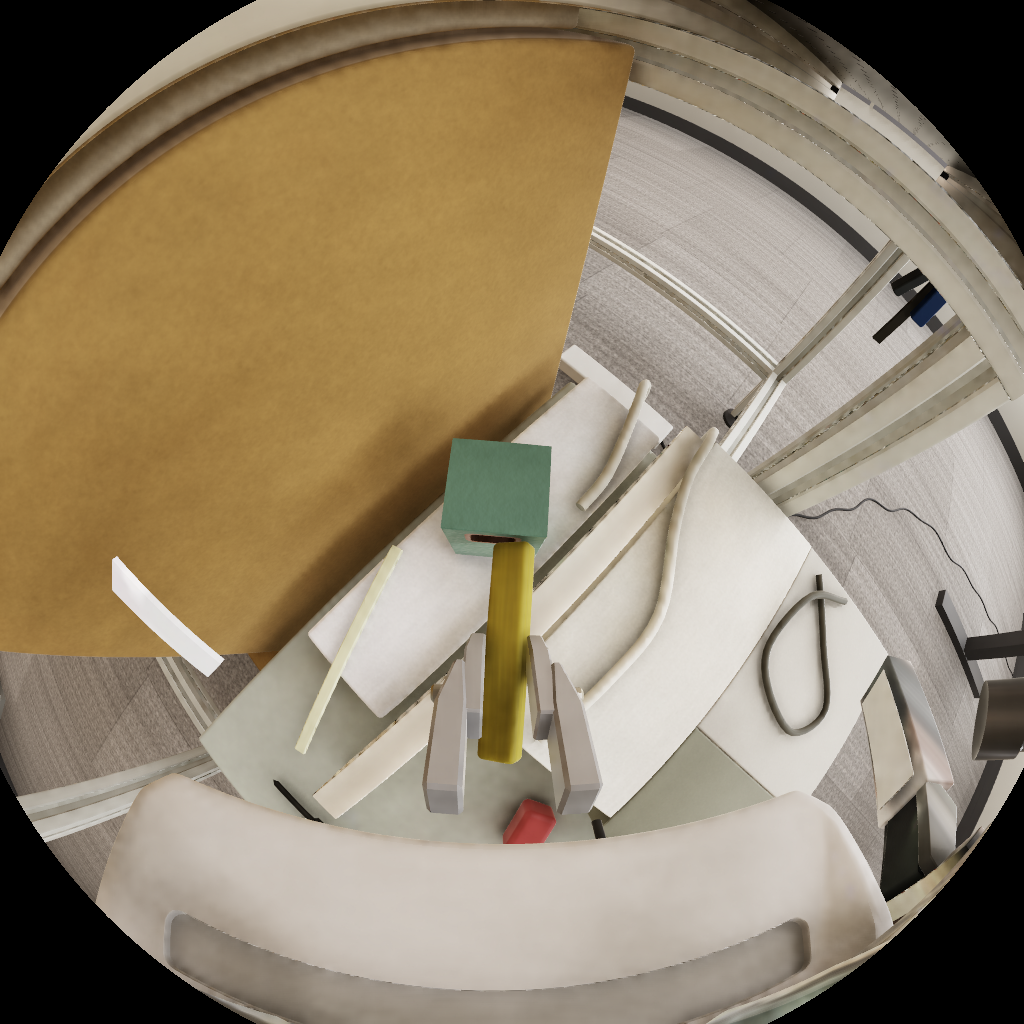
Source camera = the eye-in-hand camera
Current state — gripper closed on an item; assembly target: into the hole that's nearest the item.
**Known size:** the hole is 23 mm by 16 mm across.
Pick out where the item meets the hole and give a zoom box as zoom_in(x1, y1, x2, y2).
zoom_in(420, 470, 650, 700)
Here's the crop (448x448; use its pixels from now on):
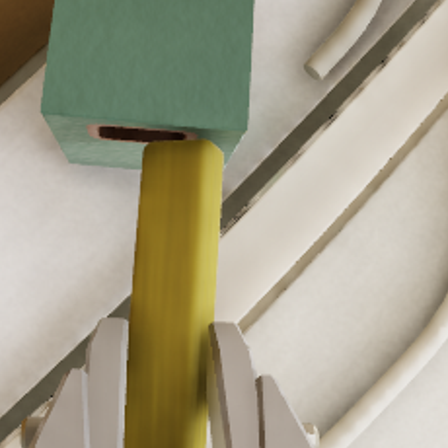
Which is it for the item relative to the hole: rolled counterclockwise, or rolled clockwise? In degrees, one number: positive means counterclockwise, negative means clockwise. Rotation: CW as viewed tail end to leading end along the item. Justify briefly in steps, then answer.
Across its leading end, its midline runs from (151, 145) to (217, 142)
Matched to the hole, that would run from (148, 141) to (219, 146)
So it's rolled about 25° counterclockwise
So: 25
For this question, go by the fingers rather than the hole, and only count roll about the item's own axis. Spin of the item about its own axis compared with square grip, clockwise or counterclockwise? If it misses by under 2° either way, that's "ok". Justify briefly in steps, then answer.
Across its leading end, its midline runs from (151, 145) to (217, 142)
Square in the fingers, that would run from (148, 140) to (219, 147)
So it's rolled about 27° counterclockwise
So: counterclockwise
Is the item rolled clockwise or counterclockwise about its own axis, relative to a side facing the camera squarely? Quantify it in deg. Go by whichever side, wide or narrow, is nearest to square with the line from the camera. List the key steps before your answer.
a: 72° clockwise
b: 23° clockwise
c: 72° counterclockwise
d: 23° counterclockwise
Across its leading end, its midline runs from (151, 145) to (217, 142)
Square to the camera, that would run from (148, 141) to (220, 146)
So it's rolled about 23° counterclockwise
So: d
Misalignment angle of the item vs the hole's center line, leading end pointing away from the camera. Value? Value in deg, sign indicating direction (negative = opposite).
5
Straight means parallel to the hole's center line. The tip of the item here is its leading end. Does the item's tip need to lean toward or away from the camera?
It needs to lean toward the camera.
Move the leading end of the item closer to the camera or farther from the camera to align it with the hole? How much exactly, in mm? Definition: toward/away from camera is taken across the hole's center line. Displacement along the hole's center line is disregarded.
Unclear from this view: probably between 4.0 mm closer and 6.0 mm farther. A closer look or another angle would help.
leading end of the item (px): (184, 144)
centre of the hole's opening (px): (142, 135)
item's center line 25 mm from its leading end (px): (177, 242)
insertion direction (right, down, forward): [0.08, -0.96, 0.28]
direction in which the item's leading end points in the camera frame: [0.07, -0.93, 0.36]
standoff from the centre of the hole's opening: 2.0 mm
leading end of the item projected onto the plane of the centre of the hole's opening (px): (184, 136)
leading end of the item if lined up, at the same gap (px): (141, 143)
